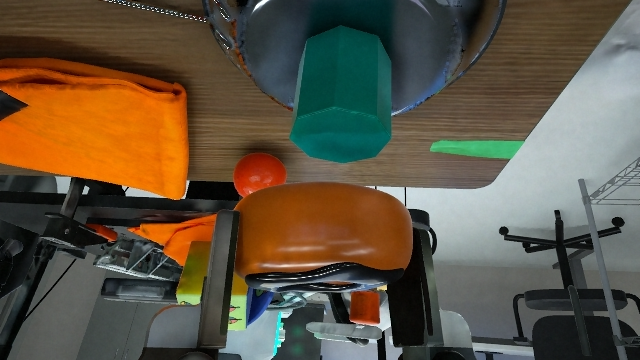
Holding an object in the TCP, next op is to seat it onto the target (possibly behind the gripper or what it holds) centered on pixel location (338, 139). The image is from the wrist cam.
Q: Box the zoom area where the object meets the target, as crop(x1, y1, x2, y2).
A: crop(190, 40, 510, 360)
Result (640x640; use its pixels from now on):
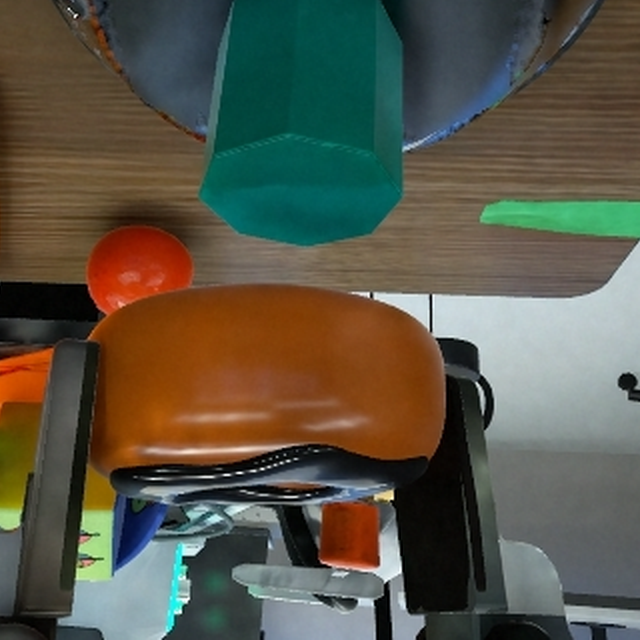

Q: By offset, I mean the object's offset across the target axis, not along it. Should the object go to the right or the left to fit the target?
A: It should go to the right.

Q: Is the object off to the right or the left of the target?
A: It's off to the left.

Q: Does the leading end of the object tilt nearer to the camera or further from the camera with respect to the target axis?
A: Nearer

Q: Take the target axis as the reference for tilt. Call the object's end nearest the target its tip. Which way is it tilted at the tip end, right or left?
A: left

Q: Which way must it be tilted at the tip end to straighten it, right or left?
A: right

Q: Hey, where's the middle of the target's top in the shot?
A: [297, 199]

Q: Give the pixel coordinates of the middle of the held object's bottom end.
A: [262, 331]

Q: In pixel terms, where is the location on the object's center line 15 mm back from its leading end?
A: [260, 415]

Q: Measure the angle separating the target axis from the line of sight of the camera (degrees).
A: 57.7

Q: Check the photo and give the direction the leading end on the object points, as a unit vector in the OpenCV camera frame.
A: [0.02, -0.93, 0.37]

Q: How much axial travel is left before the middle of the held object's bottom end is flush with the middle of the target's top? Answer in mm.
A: 28 mm

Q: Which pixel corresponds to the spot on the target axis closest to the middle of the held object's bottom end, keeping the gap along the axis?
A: [287, 334]

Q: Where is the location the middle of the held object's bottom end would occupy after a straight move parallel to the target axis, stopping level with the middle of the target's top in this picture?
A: [274, 195]

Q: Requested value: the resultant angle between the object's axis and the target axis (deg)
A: 5.3
